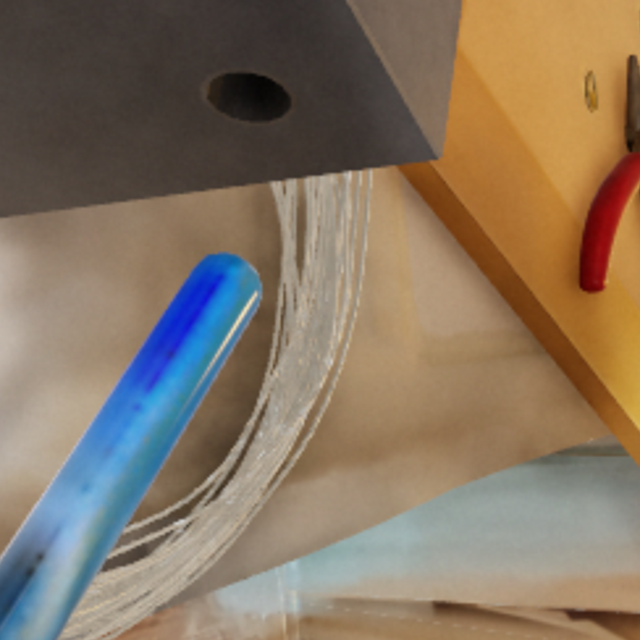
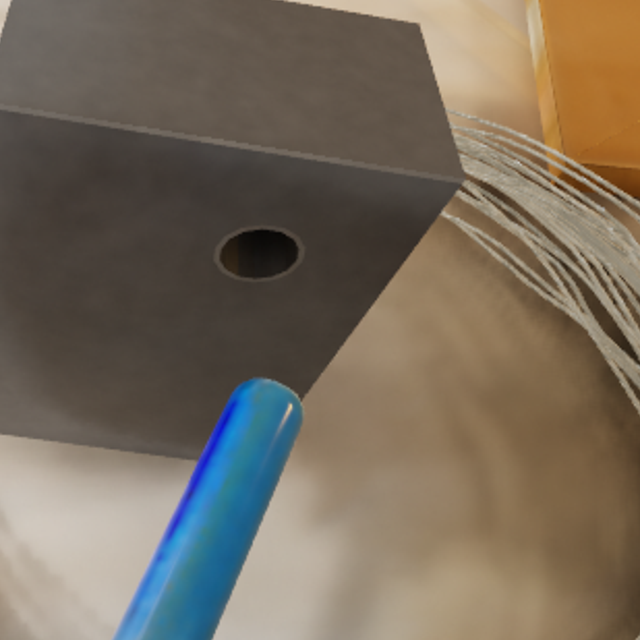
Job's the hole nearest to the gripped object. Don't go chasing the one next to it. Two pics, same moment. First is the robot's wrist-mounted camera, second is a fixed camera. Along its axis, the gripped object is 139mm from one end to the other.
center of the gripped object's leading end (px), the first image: (236, 271)
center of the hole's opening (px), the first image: (248, 98)
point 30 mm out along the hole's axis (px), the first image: (206, 309)
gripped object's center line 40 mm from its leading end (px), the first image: (65, 537)
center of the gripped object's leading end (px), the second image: (275, 391)
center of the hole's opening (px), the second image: (258, 255)
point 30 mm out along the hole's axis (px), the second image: (268, 439)
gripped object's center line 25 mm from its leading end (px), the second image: (189, 577)
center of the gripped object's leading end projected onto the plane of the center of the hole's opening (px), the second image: (266, 241)
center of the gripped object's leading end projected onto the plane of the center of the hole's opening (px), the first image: (269, 94)

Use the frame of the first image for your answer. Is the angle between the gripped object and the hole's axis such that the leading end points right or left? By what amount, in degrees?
right, 18°

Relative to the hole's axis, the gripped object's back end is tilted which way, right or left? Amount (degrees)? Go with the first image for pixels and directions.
left, 18°

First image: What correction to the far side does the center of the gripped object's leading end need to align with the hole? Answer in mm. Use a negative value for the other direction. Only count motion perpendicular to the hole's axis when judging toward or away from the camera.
1.6

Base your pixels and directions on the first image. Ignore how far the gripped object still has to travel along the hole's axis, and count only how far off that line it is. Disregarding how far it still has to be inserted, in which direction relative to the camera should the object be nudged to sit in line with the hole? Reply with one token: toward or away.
away

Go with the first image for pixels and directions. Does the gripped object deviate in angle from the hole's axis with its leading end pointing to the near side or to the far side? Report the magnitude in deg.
far side, 16°

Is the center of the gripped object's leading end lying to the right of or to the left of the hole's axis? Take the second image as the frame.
right

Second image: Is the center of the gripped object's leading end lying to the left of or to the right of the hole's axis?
right
